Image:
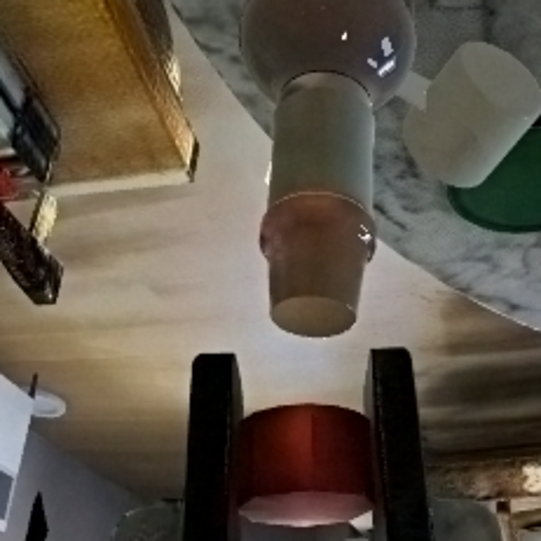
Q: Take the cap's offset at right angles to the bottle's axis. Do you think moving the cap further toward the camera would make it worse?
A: Yes
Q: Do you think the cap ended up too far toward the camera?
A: Yes
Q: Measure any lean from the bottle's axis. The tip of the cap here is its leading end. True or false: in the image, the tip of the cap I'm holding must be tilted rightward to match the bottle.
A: True
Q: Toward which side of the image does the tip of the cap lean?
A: Left
